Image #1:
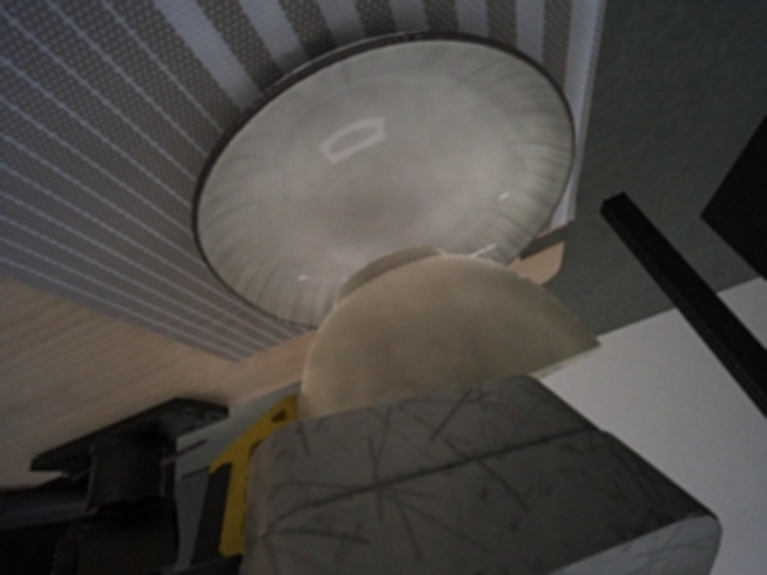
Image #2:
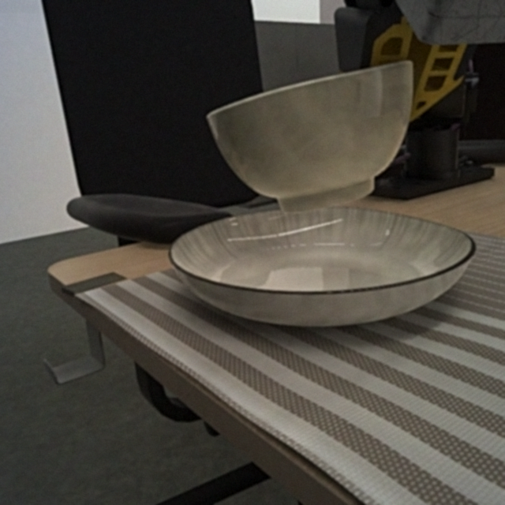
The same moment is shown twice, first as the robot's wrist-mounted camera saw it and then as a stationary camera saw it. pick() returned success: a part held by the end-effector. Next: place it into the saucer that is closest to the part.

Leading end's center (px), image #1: [390, 281]
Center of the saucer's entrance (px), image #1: [395, 236]
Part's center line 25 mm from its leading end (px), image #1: [413, 327]
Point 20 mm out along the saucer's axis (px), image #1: [407, 267]
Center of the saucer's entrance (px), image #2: [316, 240]
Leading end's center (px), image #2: [326, 201]
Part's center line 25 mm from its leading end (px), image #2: [318, 161]
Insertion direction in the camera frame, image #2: [0.06, 0.96, 0.29]
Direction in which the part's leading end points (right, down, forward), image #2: [0.23, 0.95, 0.22]
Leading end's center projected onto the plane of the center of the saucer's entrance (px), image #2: [327, 237]
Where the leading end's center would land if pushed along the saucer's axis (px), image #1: [378, 244]
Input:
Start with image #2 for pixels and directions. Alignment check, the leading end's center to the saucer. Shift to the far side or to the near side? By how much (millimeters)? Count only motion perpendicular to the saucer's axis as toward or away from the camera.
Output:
7 mm to the near side
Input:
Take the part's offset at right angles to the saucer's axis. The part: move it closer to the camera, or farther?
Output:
Closer
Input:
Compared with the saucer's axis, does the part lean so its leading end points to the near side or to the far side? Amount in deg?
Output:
3 degrees to the near side
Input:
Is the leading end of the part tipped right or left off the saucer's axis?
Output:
Right
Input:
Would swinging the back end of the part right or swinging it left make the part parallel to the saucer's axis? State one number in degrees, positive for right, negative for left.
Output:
11
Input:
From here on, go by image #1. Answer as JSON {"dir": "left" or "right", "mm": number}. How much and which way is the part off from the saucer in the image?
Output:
{"dir": "left", "mm": 10}
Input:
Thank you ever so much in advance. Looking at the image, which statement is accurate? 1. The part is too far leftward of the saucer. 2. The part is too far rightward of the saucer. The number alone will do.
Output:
1
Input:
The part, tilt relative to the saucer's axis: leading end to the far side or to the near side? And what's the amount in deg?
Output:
9 degrees to the near side
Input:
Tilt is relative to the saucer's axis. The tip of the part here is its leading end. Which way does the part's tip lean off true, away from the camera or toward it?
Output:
Toward
